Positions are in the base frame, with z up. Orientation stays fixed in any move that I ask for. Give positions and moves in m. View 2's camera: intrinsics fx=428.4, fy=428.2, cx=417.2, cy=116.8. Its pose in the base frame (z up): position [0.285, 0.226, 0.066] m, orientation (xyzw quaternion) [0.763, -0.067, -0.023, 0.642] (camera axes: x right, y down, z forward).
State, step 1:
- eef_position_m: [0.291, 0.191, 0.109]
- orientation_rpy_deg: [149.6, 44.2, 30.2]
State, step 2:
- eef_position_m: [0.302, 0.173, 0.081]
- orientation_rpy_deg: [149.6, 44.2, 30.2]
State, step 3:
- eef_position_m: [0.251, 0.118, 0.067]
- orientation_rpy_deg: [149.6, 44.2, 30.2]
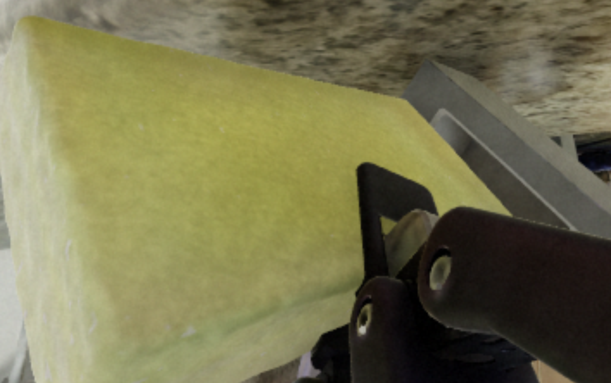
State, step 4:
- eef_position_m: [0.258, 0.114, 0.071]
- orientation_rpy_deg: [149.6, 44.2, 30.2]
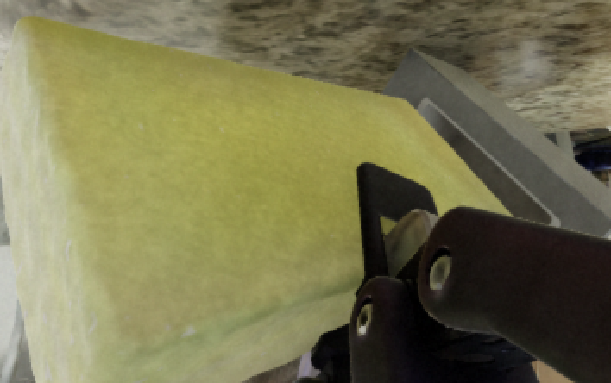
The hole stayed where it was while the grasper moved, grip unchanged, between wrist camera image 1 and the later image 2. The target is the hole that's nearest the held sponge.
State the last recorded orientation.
[149.6, 44.2, 30.2]
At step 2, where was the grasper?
[0.302, 0.173, 0.081]
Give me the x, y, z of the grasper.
[0.258, 0.114, 0.071]
